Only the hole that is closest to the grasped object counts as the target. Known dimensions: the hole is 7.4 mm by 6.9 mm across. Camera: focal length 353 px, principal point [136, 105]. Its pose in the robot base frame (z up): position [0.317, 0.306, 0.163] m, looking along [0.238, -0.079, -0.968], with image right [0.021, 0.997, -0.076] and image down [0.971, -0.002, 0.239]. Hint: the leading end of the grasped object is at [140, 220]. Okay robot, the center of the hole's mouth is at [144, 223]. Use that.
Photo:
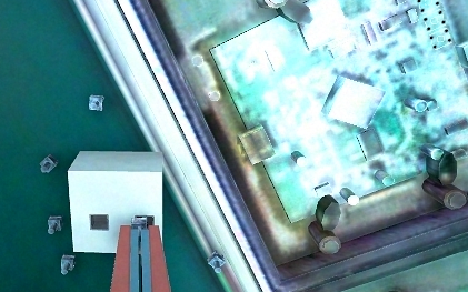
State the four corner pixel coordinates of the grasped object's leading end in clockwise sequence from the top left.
[131, 216], [146, 215], [148, 224], [133, 225]
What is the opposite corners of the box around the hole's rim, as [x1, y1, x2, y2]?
[136, 216, 153, 230]
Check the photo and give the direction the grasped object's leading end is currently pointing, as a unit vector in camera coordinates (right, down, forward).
[0.02, -0.42, 0.91]
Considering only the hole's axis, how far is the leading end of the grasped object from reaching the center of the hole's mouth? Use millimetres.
1.9 mm
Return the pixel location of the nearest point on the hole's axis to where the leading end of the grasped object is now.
[144, 225]
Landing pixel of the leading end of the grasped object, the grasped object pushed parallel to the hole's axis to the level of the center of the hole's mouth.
[140, 218]
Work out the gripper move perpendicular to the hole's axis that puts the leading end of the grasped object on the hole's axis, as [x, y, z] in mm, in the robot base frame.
[2.6, 1.9, 0.0]
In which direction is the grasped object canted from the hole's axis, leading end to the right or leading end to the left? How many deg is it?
left, 4°
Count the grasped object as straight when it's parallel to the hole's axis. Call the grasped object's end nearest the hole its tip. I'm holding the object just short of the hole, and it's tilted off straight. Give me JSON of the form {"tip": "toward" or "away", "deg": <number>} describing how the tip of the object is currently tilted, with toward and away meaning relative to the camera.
{"tip": "toward", "deg": 11}
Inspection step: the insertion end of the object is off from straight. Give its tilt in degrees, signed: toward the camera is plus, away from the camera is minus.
11°
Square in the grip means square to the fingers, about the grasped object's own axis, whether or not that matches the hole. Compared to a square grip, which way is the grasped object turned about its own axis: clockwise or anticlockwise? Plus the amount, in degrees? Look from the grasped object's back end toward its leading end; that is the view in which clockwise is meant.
anticlockwise, 7°
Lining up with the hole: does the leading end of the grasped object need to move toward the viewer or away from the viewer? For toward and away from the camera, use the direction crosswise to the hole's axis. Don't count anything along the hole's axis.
away
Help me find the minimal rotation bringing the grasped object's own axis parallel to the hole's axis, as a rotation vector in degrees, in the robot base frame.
[3, -11, 0]
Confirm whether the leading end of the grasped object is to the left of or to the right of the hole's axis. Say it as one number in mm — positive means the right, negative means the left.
-2.1
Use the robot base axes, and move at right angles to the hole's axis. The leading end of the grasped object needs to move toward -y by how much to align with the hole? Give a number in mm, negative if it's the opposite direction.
-1.9
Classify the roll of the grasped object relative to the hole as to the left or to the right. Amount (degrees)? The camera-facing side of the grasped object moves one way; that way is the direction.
left, 5°
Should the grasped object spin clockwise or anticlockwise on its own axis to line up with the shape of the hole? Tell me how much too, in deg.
clockwise, 5°
